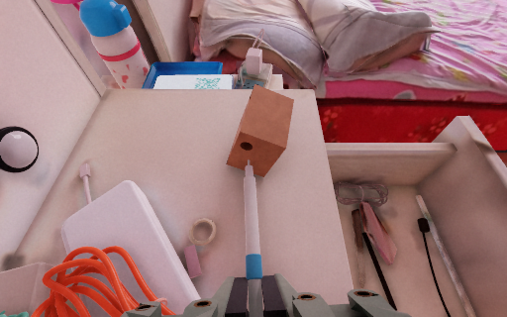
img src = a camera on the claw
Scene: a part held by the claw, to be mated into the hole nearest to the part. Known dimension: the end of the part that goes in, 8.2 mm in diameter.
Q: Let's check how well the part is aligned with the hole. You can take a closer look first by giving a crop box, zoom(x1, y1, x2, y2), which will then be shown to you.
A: zoom(200, 130, 300, 230)
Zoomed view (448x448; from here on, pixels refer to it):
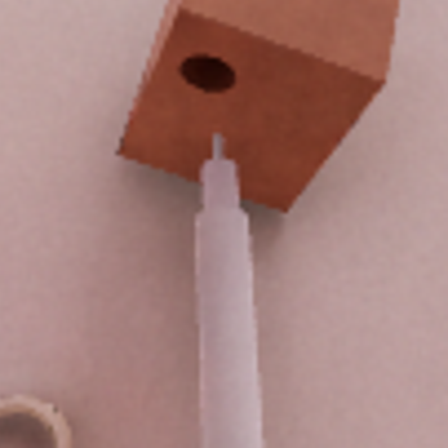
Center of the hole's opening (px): (207, 73)
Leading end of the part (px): (217, 134)
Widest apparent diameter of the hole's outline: 58 px
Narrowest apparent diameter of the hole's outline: 34 px
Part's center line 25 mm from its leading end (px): (224, 272)
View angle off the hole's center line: 54°
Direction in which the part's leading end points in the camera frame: [-0.05, -0.83, 0.55]
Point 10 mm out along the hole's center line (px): (194, 121)
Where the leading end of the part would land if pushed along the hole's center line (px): (229, 89)
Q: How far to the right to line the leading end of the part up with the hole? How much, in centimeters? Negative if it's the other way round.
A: -0.4
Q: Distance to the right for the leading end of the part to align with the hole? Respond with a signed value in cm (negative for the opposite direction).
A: -0.4
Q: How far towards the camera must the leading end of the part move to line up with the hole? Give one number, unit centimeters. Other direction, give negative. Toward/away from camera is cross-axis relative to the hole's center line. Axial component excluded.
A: 0.3
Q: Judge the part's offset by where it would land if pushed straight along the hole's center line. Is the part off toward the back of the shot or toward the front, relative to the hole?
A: Toward the back
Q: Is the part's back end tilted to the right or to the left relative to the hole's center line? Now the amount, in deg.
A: Right, 15°
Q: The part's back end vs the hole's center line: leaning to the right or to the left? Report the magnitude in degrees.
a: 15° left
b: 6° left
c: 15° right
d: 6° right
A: c
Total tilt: 15°
